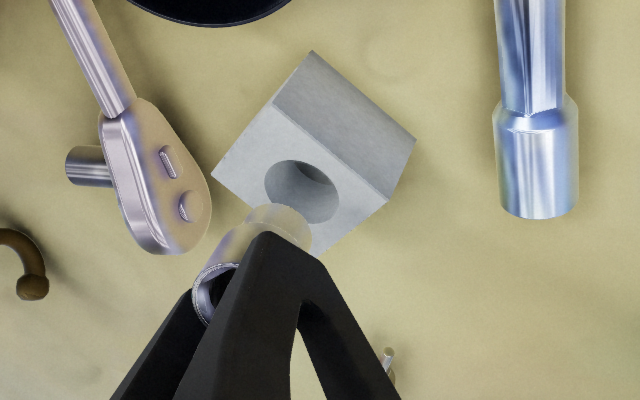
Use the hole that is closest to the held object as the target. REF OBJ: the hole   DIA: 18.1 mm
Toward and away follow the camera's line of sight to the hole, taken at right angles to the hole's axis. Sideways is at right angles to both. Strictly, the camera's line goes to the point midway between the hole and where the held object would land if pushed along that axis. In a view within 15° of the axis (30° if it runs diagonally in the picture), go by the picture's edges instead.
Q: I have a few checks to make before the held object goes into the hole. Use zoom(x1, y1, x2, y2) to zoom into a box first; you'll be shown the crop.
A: zoom(210, 70, 410, 270)
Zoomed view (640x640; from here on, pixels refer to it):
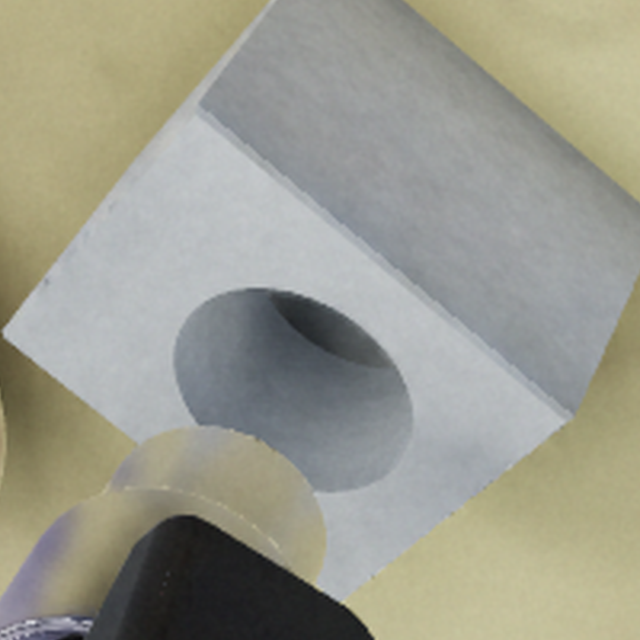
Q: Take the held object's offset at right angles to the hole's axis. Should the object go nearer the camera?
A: No
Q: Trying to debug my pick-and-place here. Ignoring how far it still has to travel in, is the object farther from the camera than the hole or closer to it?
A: Closer
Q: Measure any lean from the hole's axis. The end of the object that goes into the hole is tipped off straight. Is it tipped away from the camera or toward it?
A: away
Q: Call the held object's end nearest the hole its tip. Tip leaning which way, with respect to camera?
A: Away from the camera.
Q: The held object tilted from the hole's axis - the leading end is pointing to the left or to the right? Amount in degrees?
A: left, 2°
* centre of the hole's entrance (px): (291, 393)
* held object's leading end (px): (216, 524)
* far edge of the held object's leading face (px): (169, 604)
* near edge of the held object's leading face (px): (266, 441)
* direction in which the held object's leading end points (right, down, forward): [0.22, -0.46, 0.86]
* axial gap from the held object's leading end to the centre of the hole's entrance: 0.019 m
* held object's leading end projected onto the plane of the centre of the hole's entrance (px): (325, 343)
